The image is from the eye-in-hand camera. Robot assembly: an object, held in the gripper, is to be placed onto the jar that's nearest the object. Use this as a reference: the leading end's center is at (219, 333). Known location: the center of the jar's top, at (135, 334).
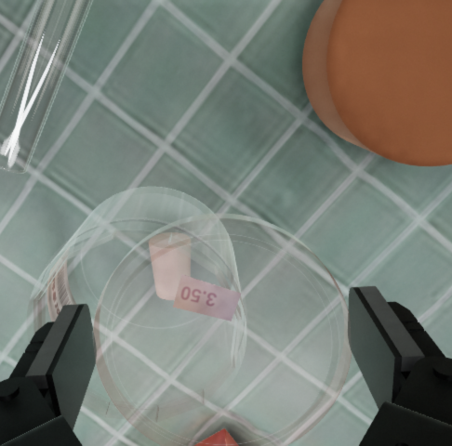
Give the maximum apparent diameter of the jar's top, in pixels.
210 px
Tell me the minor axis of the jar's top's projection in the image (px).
183 px
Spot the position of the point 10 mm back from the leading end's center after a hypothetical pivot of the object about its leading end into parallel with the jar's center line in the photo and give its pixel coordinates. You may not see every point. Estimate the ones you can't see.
(220, 349)
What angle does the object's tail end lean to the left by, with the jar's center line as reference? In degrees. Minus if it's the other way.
1.4
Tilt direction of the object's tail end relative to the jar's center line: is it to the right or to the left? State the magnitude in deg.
left, 1.4°
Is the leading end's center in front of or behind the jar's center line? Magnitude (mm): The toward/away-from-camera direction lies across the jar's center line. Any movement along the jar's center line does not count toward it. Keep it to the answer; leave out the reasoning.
in front, 8 mm
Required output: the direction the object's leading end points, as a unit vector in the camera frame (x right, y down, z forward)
[0.06, -0.19, 0.98]
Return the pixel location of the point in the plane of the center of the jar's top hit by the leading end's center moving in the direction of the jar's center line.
(219, 325)
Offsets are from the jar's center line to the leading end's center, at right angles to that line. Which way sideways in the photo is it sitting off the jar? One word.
right
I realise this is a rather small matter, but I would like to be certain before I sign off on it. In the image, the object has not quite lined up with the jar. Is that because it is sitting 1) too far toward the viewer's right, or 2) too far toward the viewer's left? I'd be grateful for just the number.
1
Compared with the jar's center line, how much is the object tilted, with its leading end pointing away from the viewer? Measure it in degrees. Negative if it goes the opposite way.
6.0
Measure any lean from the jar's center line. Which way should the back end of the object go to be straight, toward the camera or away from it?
Away from the camera, by 6.0°.
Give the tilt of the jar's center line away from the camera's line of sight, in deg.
31.7°
